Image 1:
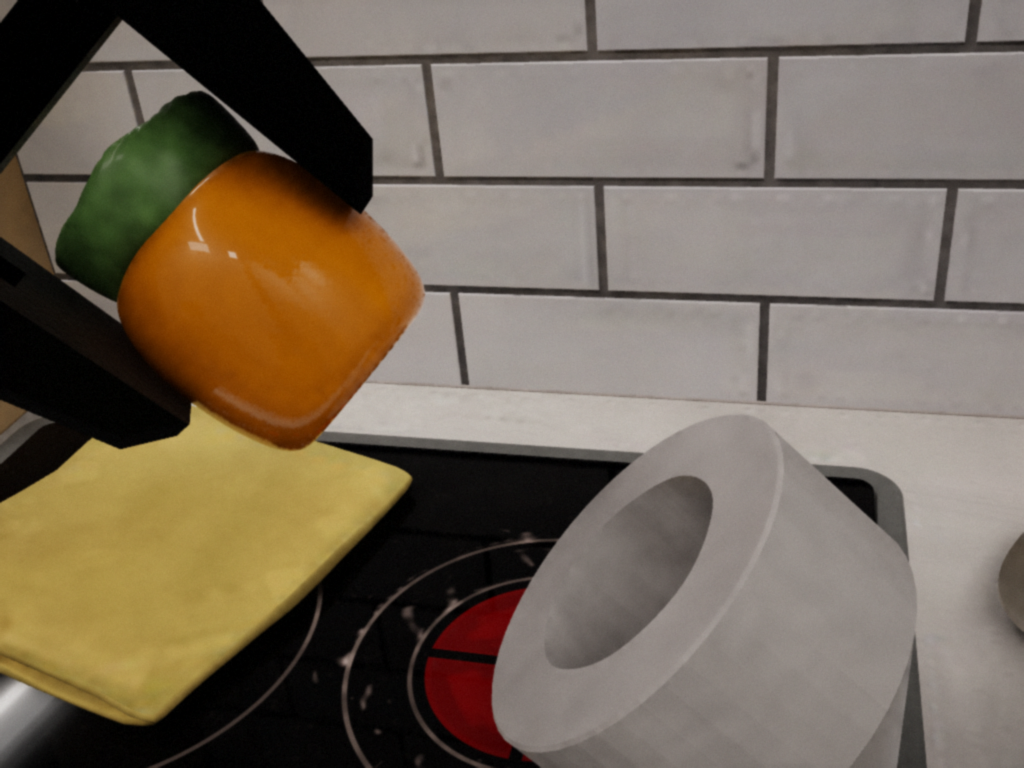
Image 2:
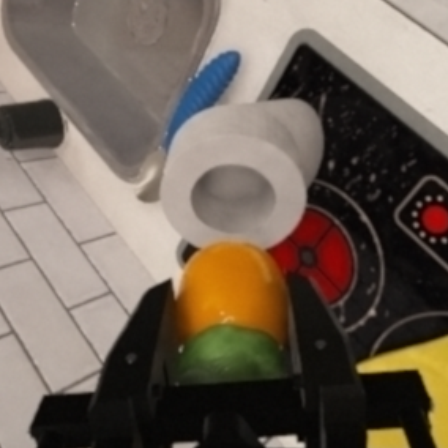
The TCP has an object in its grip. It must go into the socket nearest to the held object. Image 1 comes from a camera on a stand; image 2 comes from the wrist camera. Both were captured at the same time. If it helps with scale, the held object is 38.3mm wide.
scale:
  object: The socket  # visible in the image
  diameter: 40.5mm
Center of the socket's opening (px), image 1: [624, 569]
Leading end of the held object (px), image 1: [367, 381]
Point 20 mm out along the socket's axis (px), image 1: [539, 498]
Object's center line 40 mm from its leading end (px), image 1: [160, 203]
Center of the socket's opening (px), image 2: [233, 200]
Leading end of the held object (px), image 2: [232, 265]
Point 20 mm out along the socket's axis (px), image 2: [232, 226]
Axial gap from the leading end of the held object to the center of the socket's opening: 56 mm
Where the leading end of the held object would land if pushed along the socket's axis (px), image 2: [235, 182]
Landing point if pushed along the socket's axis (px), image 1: [632, 599]
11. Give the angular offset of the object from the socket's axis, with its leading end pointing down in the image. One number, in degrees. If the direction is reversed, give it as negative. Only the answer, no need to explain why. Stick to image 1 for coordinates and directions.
0.9
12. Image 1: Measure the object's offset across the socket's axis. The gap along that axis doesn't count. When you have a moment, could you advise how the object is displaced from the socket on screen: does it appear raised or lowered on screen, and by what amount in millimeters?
Lowered, 3 mm
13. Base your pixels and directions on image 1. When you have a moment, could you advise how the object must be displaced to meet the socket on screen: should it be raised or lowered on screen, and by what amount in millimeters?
Raised, 3 mm
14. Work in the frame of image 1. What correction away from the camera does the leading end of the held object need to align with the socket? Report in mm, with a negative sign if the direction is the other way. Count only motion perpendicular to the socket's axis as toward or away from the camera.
10
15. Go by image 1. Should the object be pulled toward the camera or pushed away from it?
pushed
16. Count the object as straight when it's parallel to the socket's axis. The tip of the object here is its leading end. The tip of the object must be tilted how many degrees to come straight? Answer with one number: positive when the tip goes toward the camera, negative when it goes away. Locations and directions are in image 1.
-8.0°
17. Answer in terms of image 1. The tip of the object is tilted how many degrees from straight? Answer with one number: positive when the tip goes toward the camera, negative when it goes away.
+8.0°
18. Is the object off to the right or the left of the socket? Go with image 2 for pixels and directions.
It's off to the right.
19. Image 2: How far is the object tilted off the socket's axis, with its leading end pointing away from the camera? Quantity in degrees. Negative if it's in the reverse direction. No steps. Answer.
-8.0
